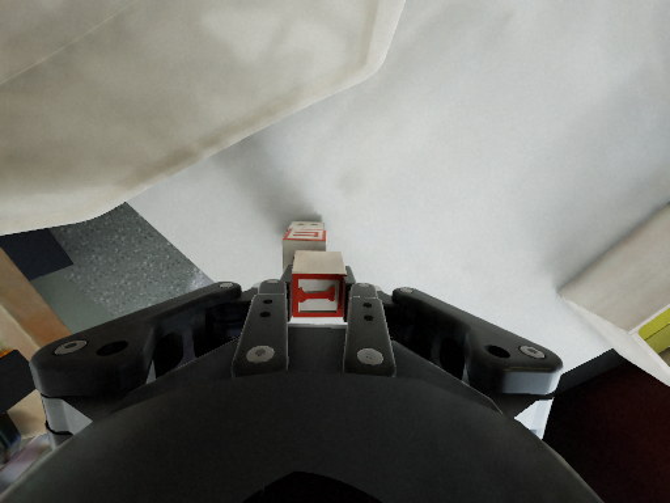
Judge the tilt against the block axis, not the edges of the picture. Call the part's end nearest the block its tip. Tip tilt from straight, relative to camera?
5° toward the camera.

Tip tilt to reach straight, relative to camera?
5° away from the camera.

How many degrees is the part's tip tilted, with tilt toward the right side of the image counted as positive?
-4°

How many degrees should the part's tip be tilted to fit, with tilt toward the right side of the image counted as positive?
4°

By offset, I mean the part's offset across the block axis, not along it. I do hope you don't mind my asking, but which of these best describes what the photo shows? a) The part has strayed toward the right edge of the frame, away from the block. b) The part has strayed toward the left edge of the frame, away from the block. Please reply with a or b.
a

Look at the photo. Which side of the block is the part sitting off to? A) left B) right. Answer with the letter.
B

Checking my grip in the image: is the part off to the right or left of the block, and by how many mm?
Right, 11 mm

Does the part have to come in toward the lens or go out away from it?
in

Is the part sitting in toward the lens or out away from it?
out

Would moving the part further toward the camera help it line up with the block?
Yes
